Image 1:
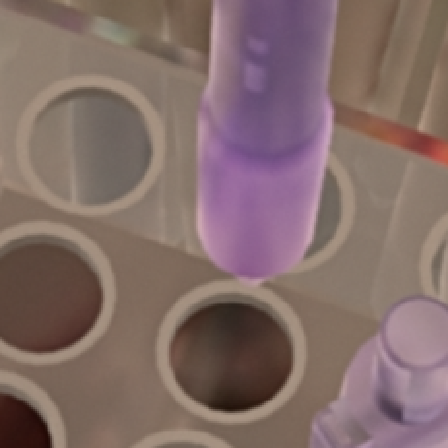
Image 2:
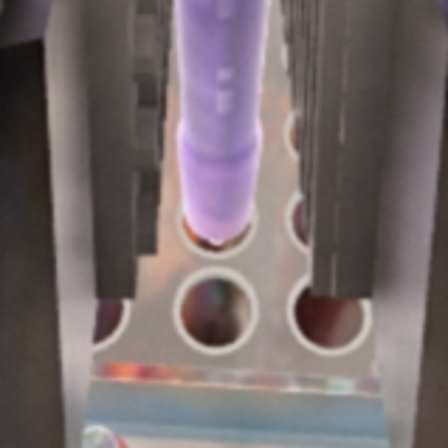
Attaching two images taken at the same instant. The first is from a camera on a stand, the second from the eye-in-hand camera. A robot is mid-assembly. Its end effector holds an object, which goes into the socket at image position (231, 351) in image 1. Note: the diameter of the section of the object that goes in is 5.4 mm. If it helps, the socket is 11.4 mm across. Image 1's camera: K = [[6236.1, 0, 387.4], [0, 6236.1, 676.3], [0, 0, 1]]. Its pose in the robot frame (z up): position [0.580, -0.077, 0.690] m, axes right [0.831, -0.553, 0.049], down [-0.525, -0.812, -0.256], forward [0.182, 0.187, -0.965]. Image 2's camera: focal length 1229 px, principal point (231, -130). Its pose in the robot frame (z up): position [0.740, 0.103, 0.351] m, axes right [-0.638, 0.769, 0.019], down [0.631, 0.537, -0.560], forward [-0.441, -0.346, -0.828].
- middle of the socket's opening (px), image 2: (217, 217)

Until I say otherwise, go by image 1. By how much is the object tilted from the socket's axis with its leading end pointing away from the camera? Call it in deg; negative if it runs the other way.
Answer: 0

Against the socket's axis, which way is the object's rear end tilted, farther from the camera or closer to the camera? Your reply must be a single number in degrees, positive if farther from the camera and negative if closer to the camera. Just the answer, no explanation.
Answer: 0
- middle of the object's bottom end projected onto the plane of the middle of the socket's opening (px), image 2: (216, 250)
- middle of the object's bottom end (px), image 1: (250, 280)

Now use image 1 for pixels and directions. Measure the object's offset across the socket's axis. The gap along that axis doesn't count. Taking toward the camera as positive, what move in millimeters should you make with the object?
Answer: 5 mm
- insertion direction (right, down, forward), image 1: [-0.05, 0.26, 0.97]
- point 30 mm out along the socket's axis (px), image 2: (218, 151)
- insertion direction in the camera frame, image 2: [-0.02, 0.56, 0.83]
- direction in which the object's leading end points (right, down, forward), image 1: [-0.05, 0.25, 0.97]
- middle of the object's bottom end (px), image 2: (217, 240)
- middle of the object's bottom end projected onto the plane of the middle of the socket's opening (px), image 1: (248, 297)
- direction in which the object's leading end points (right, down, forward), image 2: [-0.02, 0.56, 0.83]
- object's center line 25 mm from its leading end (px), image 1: (258, 190)

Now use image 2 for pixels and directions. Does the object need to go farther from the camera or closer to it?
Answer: Farther from the camera, by 5 mm.

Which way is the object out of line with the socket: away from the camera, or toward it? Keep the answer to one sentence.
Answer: It is out of line toward the camera.
